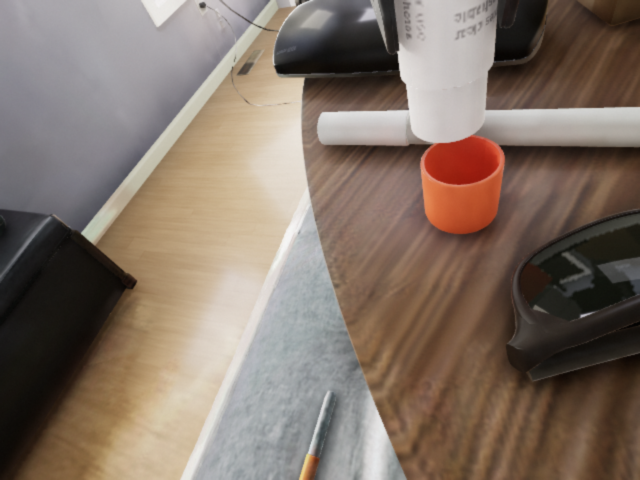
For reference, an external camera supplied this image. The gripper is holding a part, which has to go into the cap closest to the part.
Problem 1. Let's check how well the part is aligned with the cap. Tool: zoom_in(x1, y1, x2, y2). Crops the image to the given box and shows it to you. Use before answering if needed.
zoom_in(300, 0, 630, 330)
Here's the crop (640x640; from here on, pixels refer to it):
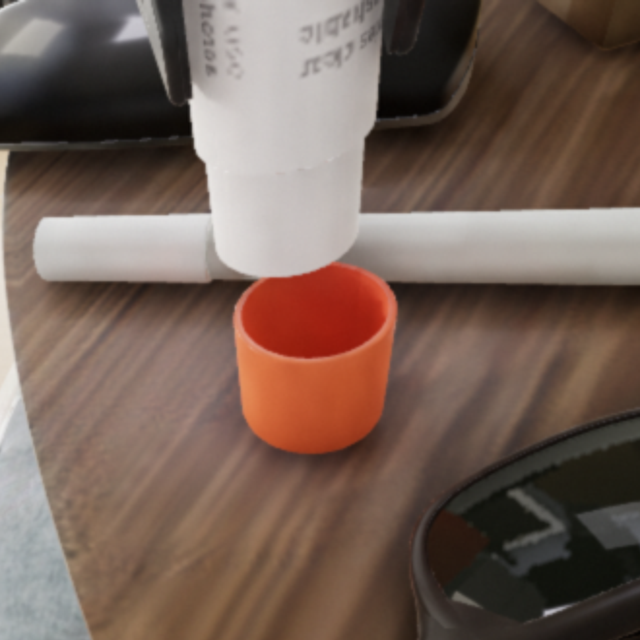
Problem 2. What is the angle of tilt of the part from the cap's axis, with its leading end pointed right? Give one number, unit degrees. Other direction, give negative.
0
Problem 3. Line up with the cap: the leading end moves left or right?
Right
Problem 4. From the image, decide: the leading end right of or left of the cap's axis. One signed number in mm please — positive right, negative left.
-4.6
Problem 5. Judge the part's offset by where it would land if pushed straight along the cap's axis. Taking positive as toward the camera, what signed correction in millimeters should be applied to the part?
+9.3 mm
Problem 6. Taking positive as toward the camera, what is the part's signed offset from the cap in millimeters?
-9.3 mm
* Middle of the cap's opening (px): x=312, y=309
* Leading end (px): x=284, y=234
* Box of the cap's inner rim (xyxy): [240, 265, 387, 357]
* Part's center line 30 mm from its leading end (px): x=279, y=55
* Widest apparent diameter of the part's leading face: 144 px
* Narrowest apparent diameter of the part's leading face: 79 px
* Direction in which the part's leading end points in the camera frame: [0.27, 0.63, 0.73]
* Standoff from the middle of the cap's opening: 9.2 mm
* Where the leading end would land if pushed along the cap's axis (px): x=285, y=277
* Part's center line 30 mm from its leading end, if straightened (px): x=281, y=57
